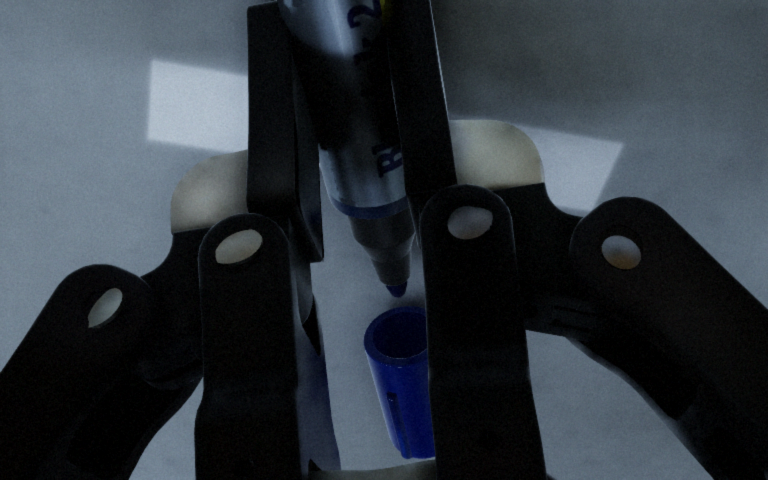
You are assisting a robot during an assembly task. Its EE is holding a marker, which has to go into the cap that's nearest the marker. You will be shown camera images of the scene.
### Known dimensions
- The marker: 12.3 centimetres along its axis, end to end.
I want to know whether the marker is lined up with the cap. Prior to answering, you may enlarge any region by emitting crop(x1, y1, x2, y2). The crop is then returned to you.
crop(280, 170, 540, 430)
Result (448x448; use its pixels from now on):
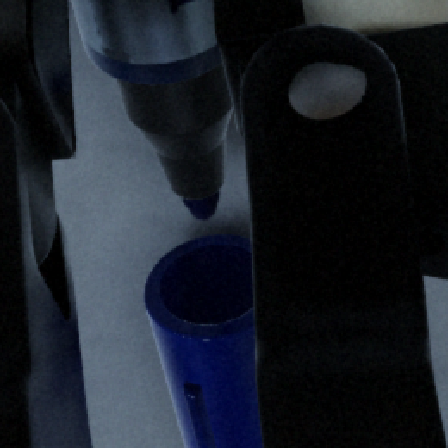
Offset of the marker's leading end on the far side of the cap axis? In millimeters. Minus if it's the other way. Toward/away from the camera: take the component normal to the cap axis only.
2.3
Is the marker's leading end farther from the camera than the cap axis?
Yes
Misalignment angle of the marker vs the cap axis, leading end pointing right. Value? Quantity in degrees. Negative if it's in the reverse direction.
0
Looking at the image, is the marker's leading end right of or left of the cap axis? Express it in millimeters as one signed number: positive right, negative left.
0.7
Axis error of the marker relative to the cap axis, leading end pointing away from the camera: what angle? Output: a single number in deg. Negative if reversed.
5
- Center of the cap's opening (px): [213, 283]
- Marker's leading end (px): [205, 217]
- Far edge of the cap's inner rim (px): [205, 245]
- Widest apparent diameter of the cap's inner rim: 110 px
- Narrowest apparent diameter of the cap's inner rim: 79 px
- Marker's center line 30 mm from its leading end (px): [167, 34]
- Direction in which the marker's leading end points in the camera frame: [0.15, 0.70, 0.70]
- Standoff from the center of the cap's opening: 9.2 mm
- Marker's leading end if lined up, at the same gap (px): [202, 231]
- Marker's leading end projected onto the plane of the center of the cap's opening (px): [216, 269]
